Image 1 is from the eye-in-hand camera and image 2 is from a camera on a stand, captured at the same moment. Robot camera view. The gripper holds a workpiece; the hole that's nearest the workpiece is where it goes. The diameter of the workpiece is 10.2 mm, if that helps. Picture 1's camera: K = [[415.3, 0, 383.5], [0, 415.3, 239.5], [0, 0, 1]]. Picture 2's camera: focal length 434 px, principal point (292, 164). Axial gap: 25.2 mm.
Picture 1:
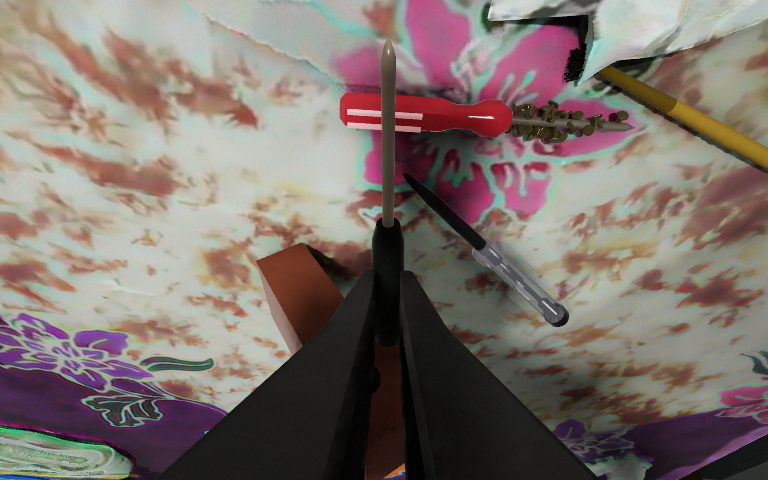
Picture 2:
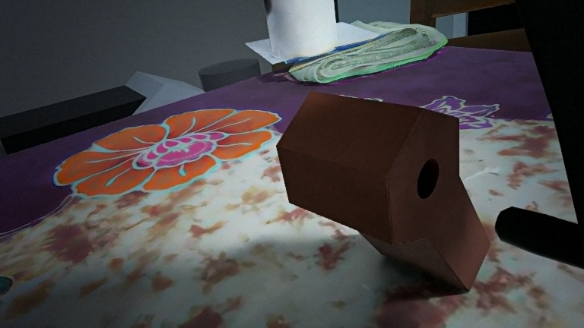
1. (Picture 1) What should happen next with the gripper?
Move the workpiece 9 mm left and 1 mm to the near side. Then guide it straight in.
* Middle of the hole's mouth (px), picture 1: (363, 379)
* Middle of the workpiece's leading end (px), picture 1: (387, 337)
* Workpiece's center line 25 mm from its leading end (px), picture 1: (387, 287)
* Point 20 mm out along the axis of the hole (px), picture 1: (362, 350)
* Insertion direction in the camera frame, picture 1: [-0.01, 0.72, 0.69]
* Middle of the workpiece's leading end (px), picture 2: (499, 221)
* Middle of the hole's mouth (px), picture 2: (428, 178)
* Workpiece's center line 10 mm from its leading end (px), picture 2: (541, 234)
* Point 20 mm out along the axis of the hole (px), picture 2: (493, 196)
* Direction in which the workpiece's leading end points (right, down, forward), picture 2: [-0.71, -0.23, 0.66]
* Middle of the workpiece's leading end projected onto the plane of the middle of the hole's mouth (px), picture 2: (413, 195)
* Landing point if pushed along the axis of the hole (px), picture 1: (386, 375)
